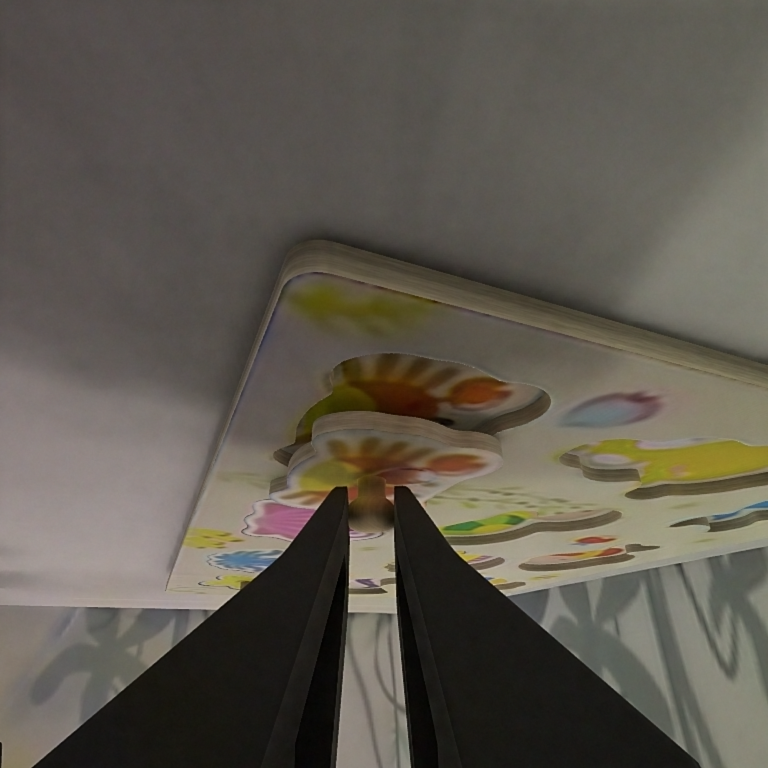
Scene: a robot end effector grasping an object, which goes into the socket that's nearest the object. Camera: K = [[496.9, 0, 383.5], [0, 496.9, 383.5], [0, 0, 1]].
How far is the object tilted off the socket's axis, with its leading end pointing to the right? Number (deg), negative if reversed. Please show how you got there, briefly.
Leading end at (377, 467)
10 mm back along its center line: (376, 508)
If it were straight, that would be at (377, 508)
The difference has a component of 0.5 px to the left
At about 4.28 px/mm, that's 0.5 / 4.28 = 0.1 mm
Its rear end leans asin(0.1 / 10) = 1° that way, so its leading end points to the right
Final answer: 1
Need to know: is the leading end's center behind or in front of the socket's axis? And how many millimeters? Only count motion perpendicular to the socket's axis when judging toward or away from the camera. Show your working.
Leading end at (377, 467), socket at (400, 434)
Gap along the axis ≈ 0.9 mm
Pushed straight in, it lands at (377, 464)
Its miss has a component of 28.8 px away from the viewer
Scale that way ≈ 1.62 px/mm
Offset = 28.8 / 1.62 = 17.8 mm
Final answer: 17.8 mm behind
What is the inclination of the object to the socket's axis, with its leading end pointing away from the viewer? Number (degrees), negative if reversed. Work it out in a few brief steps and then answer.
Leading end at (377, 467)
10 mm back along its center line: (376, 508)
If it were straight, that would be at (377, 508)
The difference has a component of 0.0 px away from the viewer
At about 1.16 px/mm, that's 0.0 / 1.16 = 0.0 mm
Its rear end leans asin(0.0 / 10) = 0° that way
Final answer: 0
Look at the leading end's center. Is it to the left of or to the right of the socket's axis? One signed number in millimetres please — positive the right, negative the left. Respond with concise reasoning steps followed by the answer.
Leading end at (377, 467), socket at (400, 434)
Gap along the axis ≈ 0.9 mm
Pushed straight in, it lands at (377, 464)
Its miss has a component of 23.7 px to the left
Scale that way ≈ 4.37 px/mm
Offset = 23.7 / 4.37 = 5.4 mm
Final answer: -5.4
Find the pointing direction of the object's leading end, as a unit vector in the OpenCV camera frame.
[0.00, -0.87, 0.49]
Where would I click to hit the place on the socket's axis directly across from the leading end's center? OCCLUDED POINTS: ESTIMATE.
(400, 438)
